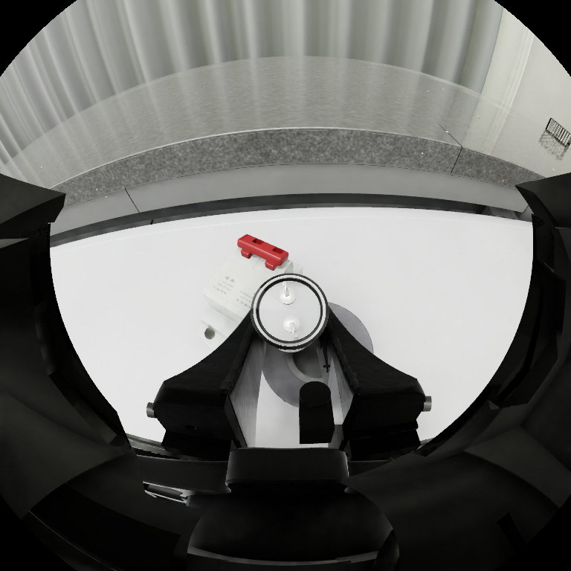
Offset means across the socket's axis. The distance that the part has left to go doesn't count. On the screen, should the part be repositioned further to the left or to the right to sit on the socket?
It should be repositioned further to the right.

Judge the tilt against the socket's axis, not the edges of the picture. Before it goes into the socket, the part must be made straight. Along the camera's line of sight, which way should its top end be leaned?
Away from the camera

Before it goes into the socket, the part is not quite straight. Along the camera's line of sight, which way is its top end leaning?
Toward the camera

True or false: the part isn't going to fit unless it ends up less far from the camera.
True

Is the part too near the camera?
No

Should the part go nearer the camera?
Yes

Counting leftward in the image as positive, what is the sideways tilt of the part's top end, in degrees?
-2°

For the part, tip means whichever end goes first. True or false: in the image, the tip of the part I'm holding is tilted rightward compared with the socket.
False
